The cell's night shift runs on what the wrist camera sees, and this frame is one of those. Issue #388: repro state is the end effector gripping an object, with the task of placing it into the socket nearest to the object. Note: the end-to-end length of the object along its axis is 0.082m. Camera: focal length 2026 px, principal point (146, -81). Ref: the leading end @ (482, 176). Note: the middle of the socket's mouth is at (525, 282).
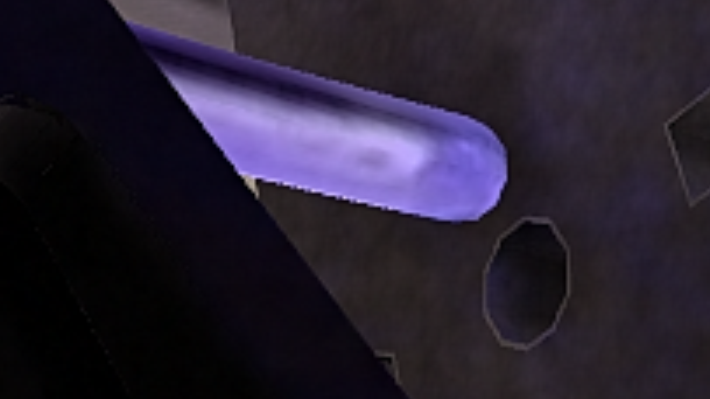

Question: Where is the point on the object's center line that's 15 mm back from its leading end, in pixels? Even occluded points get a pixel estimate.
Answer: (301, 124)
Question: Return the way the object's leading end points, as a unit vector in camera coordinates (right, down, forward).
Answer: [0.81, 0.27, 0.51]
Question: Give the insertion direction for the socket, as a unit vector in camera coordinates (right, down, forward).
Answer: [0.85, 0.29, 0.45]
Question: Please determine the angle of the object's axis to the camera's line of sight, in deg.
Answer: 48
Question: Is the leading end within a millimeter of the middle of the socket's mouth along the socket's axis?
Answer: no
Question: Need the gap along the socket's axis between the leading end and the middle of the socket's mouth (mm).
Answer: 6
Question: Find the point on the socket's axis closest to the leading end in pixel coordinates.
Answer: (453, 262)
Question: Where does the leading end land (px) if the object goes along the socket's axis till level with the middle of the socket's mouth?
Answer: (554, 198)
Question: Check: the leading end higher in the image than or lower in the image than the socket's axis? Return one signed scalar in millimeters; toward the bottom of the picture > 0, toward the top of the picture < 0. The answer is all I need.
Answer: -6
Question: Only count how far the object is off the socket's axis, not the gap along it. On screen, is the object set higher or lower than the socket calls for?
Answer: higher
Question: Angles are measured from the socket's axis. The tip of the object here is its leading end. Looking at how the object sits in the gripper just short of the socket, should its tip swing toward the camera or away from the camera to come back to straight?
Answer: Its tip should swing 4° toward the camera.
